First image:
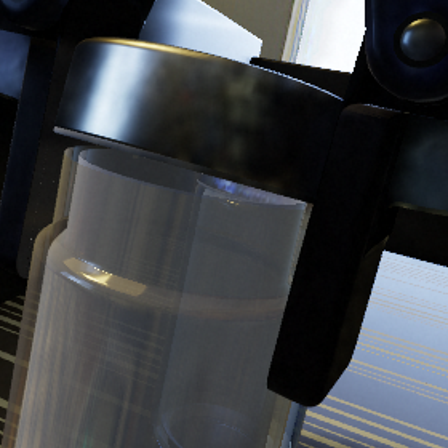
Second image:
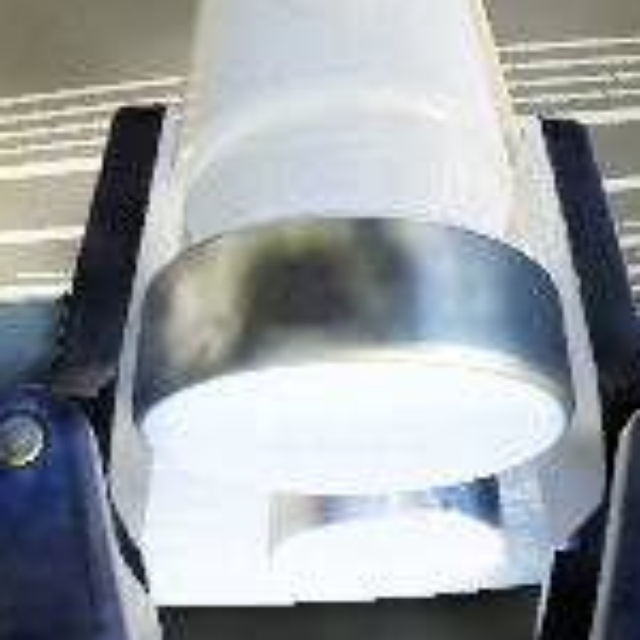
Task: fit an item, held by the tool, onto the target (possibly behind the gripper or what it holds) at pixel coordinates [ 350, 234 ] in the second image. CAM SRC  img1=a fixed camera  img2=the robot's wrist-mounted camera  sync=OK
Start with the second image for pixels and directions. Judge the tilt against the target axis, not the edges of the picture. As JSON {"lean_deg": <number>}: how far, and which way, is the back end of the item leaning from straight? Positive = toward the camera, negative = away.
{"lean_deg": -9}
